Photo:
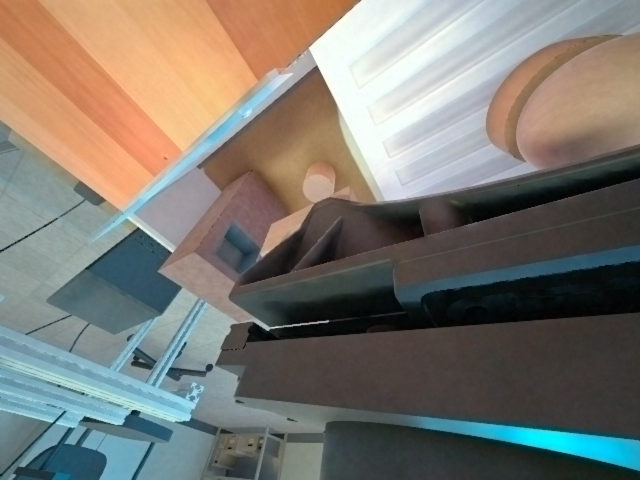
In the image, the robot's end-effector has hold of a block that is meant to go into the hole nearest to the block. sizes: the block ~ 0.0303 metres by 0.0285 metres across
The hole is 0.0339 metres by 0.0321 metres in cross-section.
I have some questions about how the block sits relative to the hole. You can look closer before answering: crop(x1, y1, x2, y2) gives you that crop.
crop(190, 210, 350, 370)
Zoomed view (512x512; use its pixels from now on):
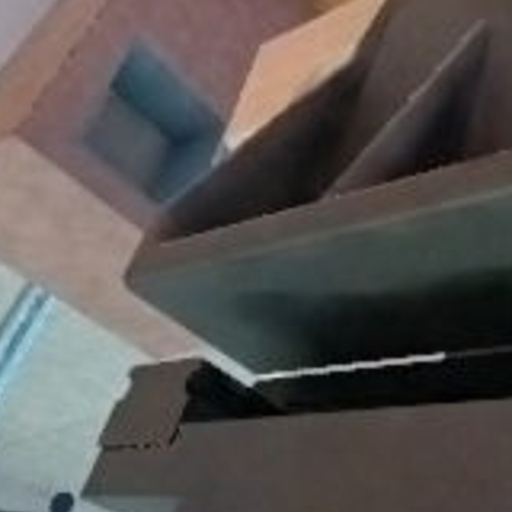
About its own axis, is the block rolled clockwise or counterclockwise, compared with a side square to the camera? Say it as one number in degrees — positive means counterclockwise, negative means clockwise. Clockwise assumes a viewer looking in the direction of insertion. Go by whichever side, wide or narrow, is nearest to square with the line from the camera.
34
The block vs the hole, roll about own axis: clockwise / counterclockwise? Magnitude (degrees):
0°
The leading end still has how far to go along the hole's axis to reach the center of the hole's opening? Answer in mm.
32 mm
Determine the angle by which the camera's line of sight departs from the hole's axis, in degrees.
47
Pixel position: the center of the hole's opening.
[161, 131]
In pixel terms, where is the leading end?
[285, 134]
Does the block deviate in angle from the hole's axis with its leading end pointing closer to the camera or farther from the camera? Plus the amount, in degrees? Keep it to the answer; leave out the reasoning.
0°
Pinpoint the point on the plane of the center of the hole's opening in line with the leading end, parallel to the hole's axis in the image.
[178, 179]
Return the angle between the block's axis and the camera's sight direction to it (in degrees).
56
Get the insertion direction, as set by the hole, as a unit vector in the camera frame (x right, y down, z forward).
[-0.85, 0.35, 0.39]
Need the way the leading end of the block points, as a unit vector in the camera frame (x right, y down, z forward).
[-0.85, 0.35, 0.38]
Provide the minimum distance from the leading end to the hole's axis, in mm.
12
